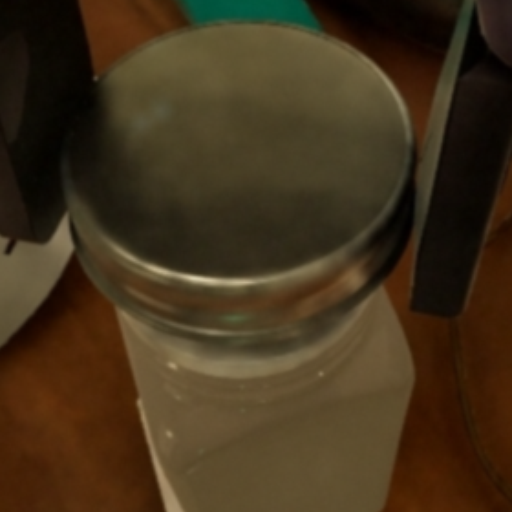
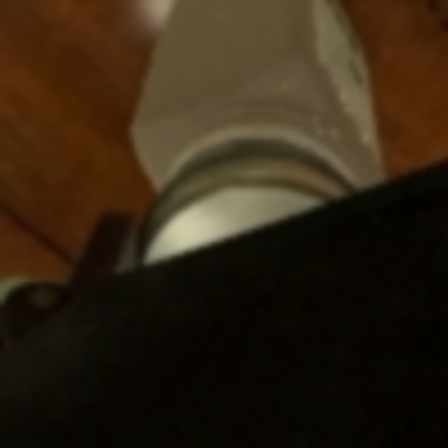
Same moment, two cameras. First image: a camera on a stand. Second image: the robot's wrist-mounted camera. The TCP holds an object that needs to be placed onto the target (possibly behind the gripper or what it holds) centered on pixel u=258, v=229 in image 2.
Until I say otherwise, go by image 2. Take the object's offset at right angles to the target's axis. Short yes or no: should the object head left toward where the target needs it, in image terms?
Yes
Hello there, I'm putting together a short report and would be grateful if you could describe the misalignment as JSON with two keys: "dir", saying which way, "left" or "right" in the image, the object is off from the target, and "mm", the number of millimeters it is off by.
{"dir": "right", "mm": 0.7}
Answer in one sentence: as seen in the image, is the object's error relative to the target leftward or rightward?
Its error is rightward.
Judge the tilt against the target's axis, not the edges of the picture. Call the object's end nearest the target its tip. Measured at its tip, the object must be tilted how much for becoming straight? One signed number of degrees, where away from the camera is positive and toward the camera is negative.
-4°
